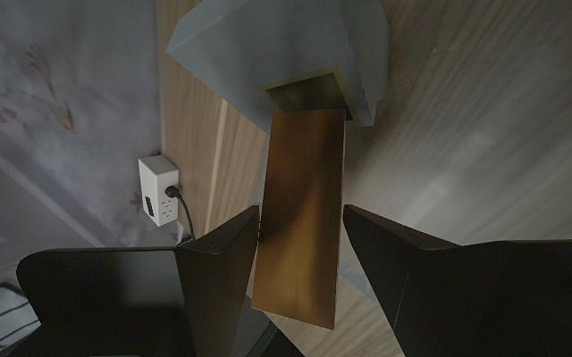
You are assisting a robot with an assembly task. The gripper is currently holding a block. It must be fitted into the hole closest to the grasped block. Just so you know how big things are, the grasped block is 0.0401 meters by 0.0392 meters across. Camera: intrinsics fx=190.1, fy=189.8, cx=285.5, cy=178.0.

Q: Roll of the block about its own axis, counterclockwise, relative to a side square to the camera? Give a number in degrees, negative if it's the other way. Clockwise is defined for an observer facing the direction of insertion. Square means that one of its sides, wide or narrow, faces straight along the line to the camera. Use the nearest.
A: 11
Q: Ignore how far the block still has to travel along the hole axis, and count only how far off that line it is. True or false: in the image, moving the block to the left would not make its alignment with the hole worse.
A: True
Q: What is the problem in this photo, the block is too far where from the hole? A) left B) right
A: B
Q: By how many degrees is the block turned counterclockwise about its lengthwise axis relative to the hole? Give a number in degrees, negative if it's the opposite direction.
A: -15
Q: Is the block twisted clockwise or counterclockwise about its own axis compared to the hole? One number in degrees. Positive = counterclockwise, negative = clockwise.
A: -15
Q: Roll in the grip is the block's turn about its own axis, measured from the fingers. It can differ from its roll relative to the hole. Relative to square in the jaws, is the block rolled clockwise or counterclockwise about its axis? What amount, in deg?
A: Counterclockwise, 19°
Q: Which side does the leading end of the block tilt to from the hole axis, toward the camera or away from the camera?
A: Toward
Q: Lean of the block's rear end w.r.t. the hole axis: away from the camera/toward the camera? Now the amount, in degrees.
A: Away, 5°
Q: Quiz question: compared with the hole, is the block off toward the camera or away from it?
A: Away from it
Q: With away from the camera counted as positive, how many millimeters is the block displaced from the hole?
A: 8.9 mm
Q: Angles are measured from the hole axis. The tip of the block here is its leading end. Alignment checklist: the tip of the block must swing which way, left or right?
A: right
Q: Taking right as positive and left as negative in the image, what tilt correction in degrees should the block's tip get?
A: 7°
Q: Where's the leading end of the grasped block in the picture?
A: (312, 125)
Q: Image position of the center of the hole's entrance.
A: (310, 105)
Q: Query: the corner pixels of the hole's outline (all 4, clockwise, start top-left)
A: (264, 89), (333, 72), (353, 120), (297, 126)
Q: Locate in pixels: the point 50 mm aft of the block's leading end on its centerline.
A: (306, 204)
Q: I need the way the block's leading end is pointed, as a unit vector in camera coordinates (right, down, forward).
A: [0.09, -0.98, 0.15]
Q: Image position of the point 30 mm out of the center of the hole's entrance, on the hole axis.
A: (300, 151)
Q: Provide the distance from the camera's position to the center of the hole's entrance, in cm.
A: 12.4 cm
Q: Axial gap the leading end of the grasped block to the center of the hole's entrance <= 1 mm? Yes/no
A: No
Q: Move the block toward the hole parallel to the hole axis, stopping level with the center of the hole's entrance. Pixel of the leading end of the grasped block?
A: (314, 115)
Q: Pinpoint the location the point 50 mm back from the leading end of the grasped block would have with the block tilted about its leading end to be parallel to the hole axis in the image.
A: (296, 202)
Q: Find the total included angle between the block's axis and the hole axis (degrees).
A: 9°
